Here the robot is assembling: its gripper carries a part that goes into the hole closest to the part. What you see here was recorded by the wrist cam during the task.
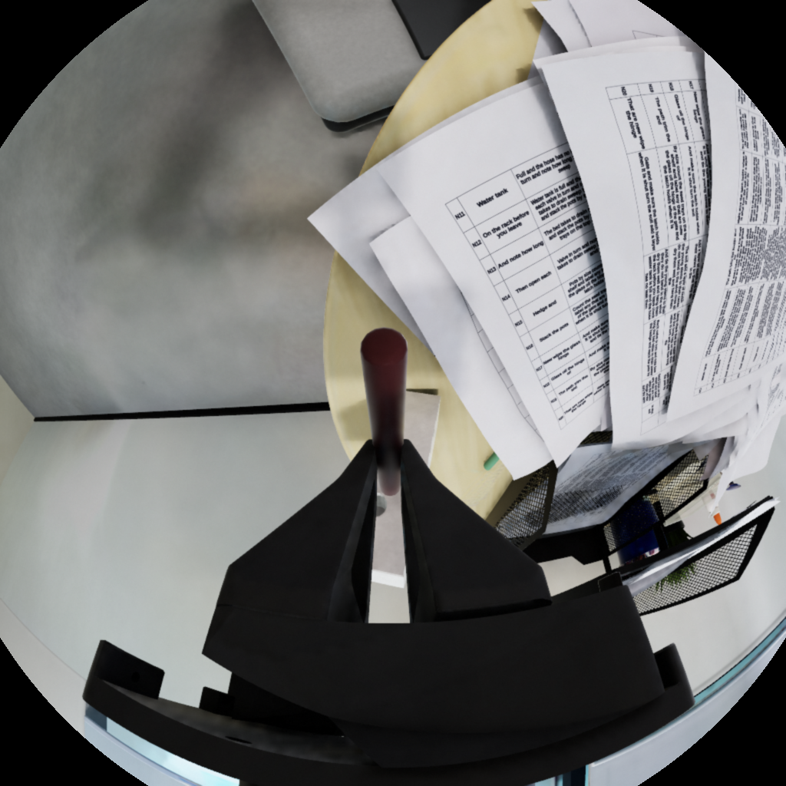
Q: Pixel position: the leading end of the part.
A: [390, 485]
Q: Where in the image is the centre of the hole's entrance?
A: [374, 504]
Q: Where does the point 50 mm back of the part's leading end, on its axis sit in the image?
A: [388, 439]
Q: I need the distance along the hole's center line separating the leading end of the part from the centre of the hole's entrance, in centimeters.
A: 1.64 cm
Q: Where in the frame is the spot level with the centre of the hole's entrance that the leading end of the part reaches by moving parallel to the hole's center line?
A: [391, 499]
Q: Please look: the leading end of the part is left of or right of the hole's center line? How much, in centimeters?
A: right, 0.92 cm
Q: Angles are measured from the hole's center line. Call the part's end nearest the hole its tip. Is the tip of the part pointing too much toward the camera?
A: No
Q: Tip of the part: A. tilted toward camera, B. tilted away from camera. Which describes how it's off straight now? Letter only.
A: B
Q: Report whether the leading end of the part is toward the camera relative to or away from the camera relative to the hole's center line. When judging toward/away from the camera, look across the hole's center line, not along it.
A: away
